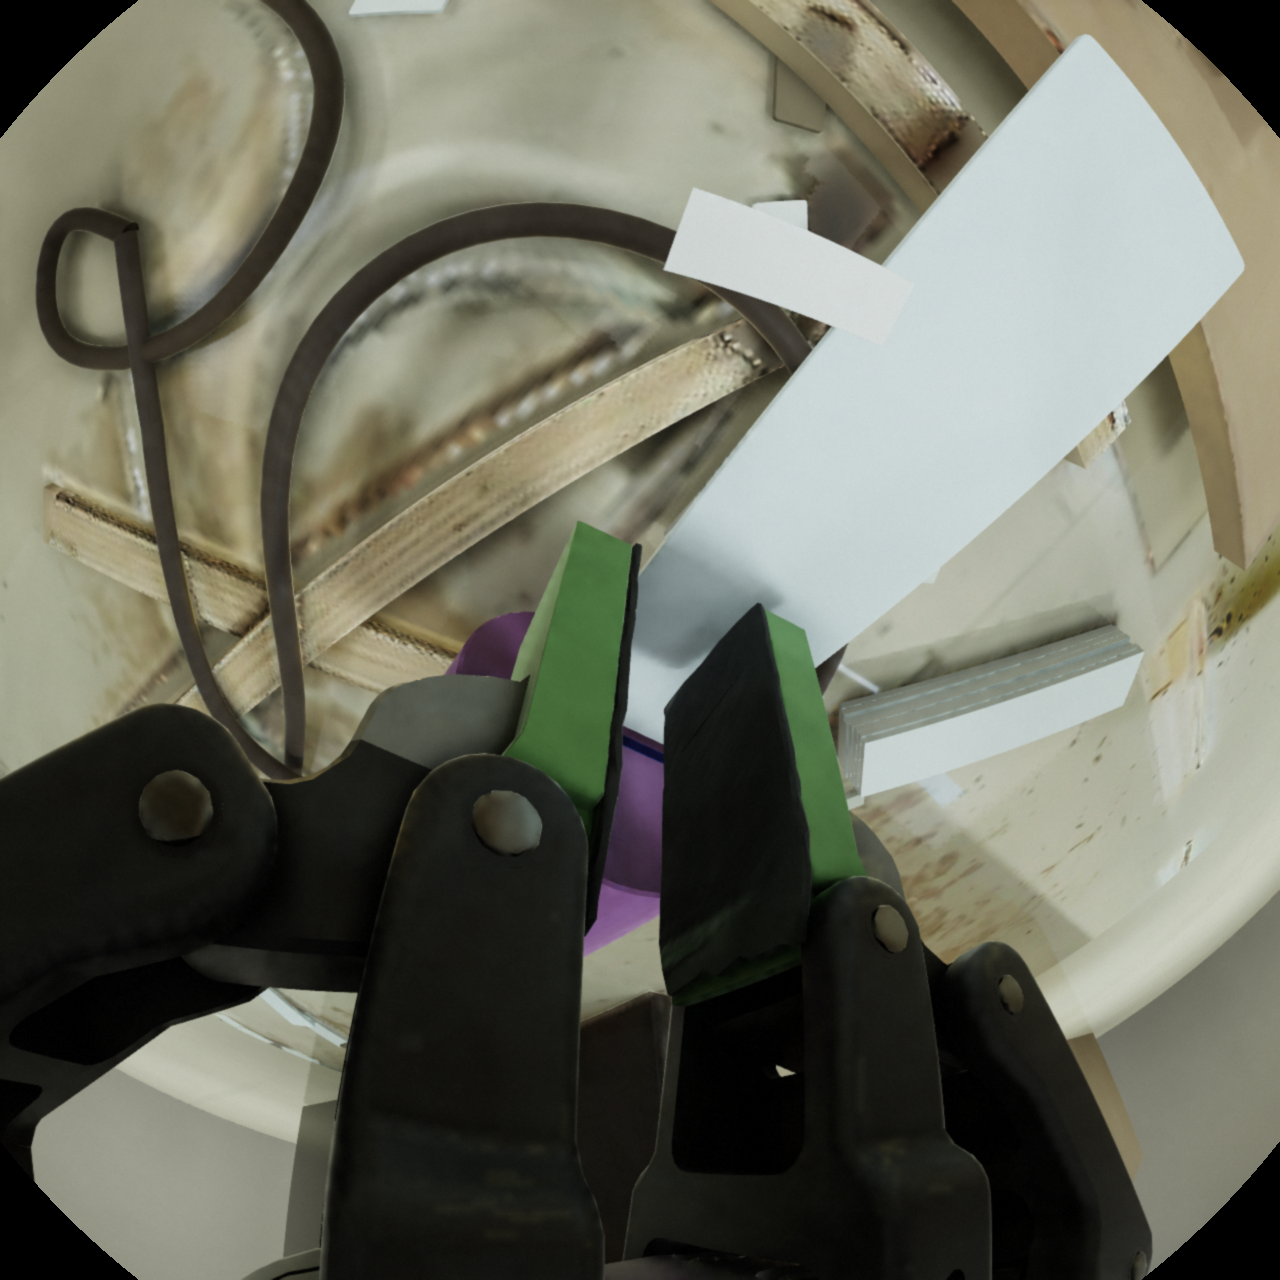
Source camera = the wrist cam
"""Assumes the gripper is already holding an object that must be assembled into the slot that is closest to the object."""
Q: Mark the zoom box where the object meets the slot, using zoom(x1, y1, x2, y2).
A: zoom(390, 160, 1170, 940)
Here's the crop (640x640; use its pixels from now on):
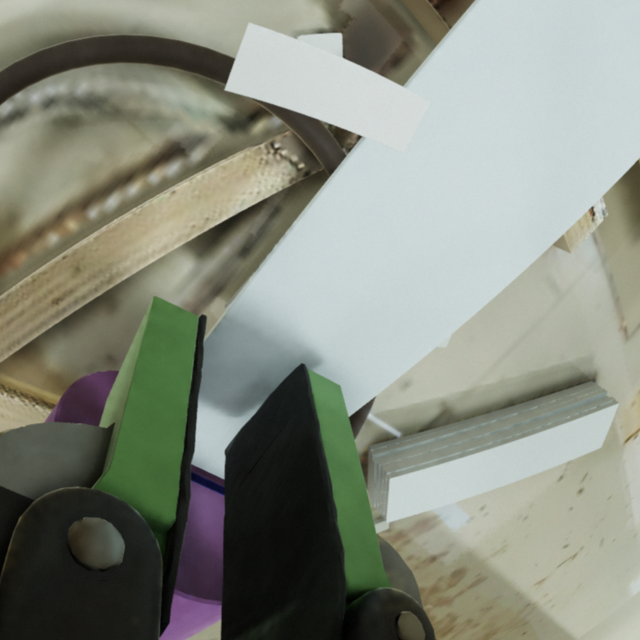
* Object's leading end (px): (193, 463)
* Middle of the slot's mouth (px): (184, 472)
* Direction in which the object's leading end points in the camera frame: [-0.48, 0.56, 0.67]
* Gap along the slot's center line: 2 mm
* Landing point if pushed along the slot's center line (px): (187, 468)
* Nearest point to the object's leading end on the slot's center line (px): (190, 467)
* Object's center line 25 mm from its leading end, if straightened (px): (267, 390)
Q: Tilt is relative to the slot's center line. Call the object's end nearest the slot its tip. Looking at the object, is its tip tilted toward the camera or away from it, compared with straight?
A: away
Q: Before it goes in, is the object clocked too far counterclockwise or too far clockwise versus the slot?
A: clockwise
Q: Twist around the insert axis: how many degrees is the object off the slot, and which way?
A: 7°, clockwise
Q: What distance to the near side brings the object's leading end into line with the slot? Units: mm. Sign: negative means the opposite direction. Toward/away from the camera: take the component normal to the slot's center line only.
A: 2
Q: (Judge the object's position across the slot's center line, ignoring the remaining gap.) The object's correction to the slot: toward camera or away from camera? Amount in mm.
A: Toward camera, 2 mm.
